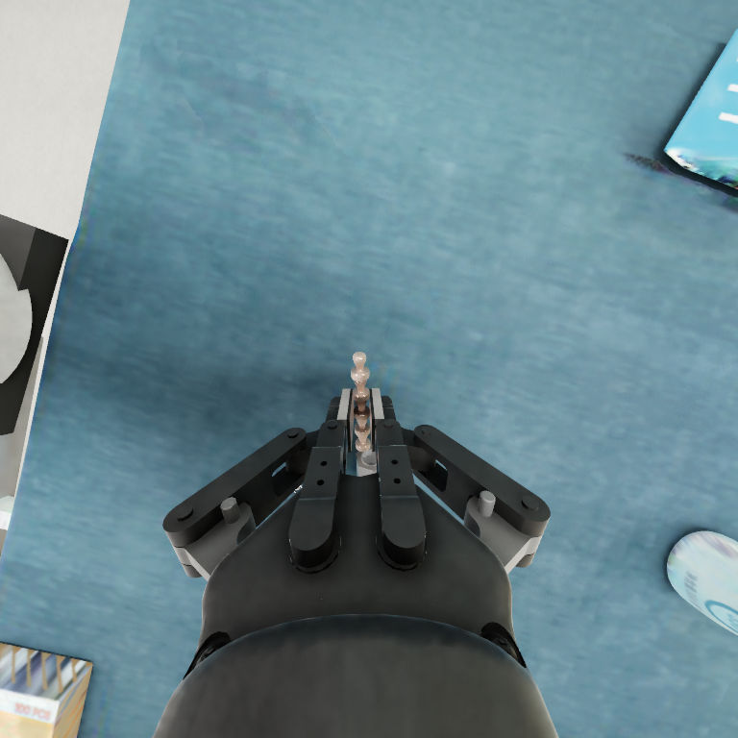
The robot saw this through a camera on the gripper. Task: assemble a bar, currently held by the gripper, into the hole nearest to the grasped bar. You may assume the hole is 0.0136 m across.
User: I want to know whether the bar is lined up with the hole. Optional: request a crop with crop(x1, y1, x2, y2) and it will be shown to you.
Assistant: crop(320, 390, 420, 490)
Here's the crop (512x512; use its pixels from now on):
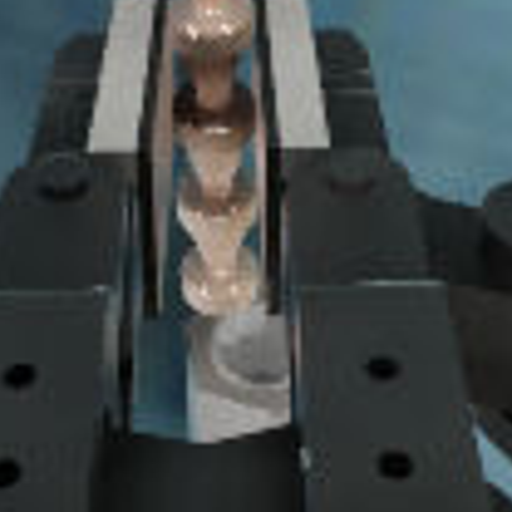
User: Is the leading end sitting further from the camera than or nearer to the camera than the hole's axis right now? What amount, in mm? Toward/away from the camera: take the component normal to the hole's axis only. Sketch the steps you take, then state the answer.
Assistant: Leading end at (220, 287), hole at (262, 343)
Gap along the axis ≈ 6.4 mm
Pushed straight in, it lands at (221, 315)
Its miss has a component of 28.6 px further from the camera
Scale that way ≈ 5.83 px/mm
Offset = 28.6 / 5.83 = 4.9 mm
Answer: further, 4.9 mm
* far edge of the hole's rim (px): (261, 303)
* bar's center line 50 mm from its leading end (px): (210, 22)
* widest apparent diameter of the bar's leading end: 76 px
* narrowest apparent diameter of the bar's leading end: 62 px
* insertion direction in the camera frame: [0.00, 0.81, 0.58]
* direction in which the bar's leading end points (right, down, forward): [0.01, 0.82, 0.57]
